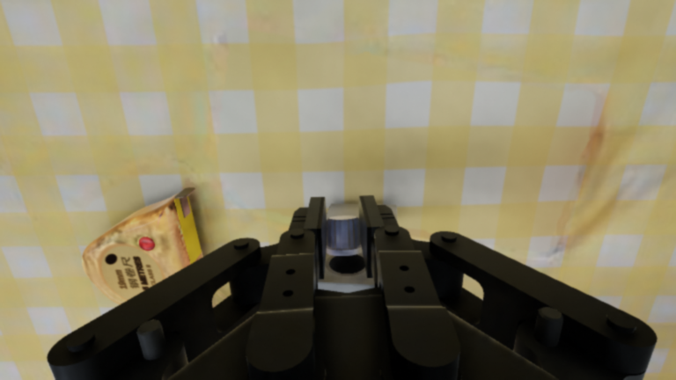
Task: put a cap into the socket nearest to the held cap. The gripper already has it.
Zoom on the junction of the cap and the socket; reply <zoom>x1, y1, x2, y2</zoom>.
<zoom>310, 200, 410, 300</zoom>
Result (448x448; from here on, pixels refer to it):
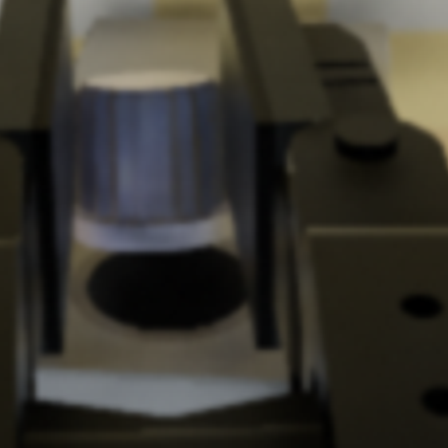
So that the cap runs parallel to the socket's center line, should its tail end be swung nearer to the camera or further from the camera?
nearer
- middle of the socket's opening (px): (169, 283)
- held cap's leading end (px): (153, 231)
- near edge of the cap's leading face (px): (153, 251)
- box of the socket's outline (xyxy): [86, 240, 252, 330]
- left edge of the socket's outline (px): (86, 286)
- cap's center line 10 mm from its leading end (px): (149, 139)
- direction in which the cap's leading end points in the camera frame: [0.04, 1.00, 0.05]
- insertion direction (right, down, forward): [0.04, 0.94, 0.34]
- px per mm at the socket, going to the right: 9.2
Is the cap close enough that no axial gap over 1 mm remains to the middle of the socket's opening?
no
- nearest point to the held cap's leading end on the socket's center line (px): (167, 230)
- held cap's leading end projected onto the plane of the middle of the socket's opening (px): (155, 284)
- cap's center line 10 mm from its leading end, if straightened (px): (150, 147)
